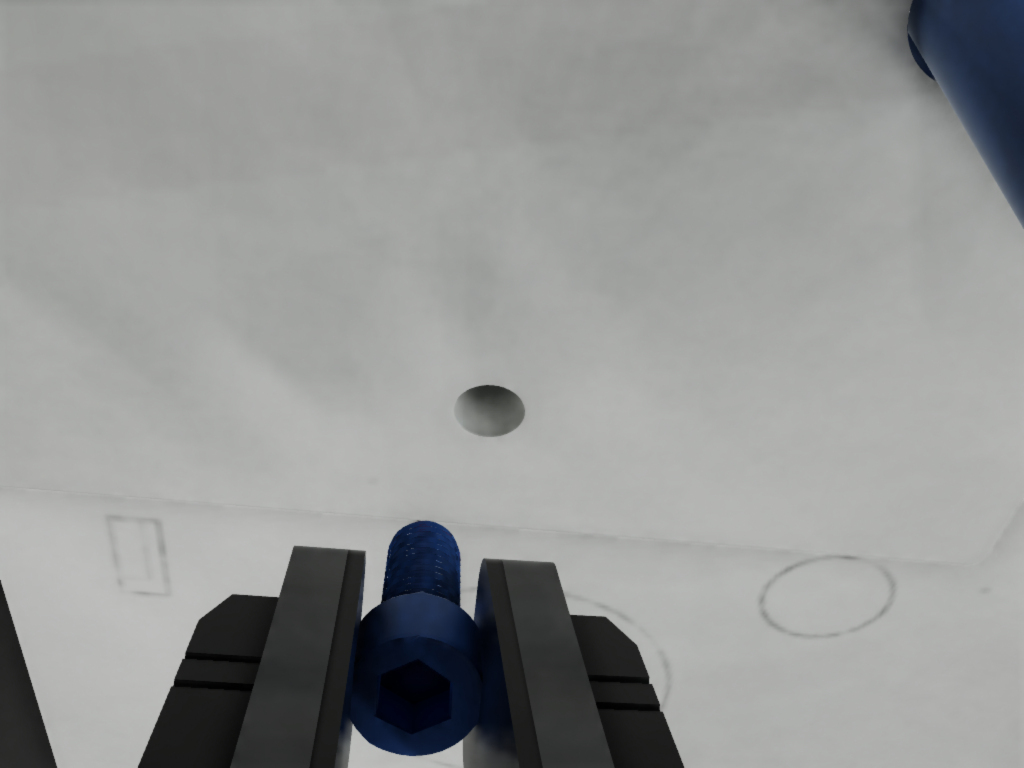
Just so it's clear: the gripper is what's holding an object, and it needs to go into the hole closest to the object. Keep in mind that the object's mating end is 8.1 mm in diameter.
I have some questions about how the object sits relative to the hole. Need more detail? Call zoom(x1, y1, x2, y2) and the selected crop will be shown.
zoom(200, 138, 830, 768)
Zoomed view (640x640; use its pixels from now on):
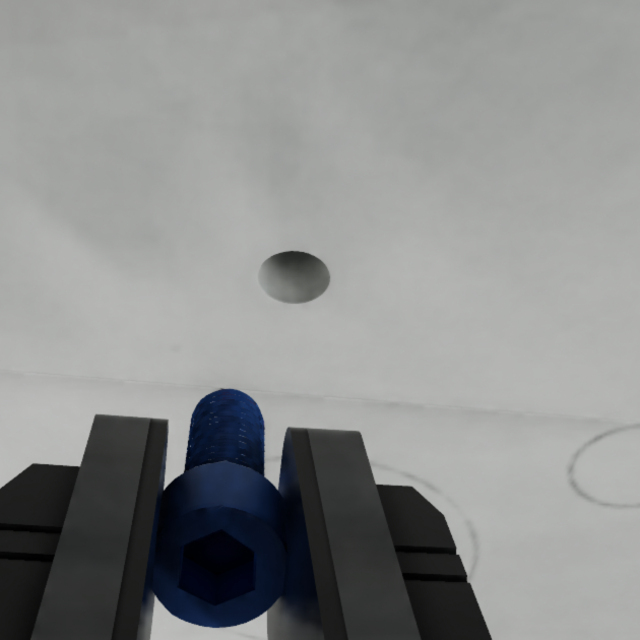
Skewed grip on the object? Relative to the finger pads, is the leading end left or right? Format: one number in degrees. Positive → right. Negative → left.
2
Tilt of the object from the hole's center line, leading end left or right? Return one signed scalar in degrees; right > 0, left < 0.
-1
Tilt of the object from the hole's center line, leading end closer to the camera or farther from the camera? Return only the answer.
farther
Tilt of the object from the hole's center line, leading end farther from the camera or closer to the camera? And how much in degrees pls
farther, 24°
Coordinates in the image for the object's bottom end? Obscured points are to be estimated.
(227, 422)
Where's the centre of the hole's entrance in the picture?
(293, 278)
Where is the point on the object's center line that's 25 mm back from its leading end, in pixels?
(219, 548)
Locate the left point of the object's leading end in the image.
(190, 420)
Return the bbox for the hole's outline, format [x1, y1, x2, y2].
[258, 252, 329, 303]
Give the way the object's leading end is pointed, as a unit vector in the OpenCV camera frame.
[-0.04, -0.31, 0.95]
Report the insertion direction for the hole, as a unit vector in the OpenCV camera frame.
[0.01, -0.67, 0.74]
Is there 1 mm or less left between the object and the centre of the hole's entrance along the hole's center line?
no
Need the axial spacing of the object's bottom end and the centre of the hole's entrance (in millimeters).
23.7 mm
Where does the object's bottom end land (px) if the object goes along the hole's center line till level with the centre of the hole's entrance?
(239, 276)
